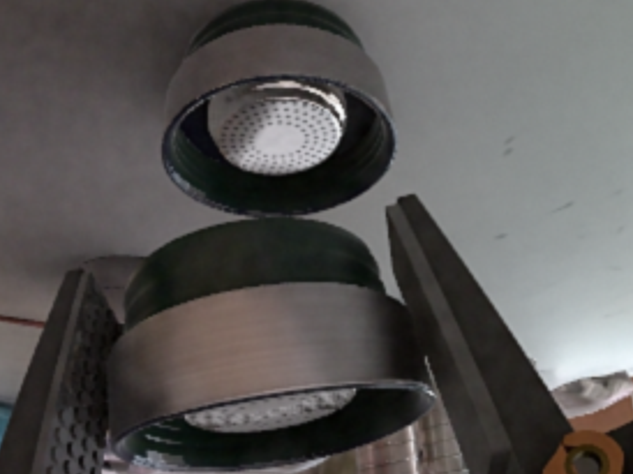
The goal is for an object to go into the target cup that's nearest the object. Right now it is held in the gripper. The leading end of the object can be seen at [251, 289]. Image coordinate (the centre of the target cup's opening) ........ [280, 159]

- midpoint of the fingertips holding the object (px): [243, 248]
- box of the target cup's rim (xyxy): [168, 79, 390, 215]
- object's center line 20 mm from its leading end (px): [264, 367]
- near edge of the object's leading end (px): [242, 217]
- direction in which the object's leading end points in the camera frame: [-0.16, -0.75, 0.64]
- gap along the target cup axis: 42 mm
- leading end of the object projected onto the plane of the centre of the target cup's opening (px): [248, 149]
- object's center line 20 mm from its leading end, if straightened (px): [253, 371]
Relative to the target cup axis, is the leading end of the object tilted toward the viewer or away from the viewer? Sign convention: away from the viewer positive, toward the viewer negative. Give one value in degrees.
+6
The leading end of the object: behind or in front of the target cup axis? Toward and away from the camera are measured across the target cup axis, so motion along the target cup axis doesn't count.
in front
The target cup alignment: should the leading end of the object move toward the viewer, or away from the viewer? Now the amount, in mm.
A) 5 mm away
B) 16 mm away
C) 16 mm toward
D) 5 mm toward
A
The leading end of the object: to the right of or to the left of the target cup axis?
left
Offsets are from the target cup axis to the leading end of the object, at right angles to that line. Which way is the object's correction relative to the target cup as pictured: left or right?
Right
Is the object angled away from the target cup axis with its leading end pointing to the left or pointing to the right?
left
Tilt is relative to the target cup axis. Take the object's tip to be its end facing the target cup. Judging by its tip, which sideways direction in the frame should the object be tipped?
Right
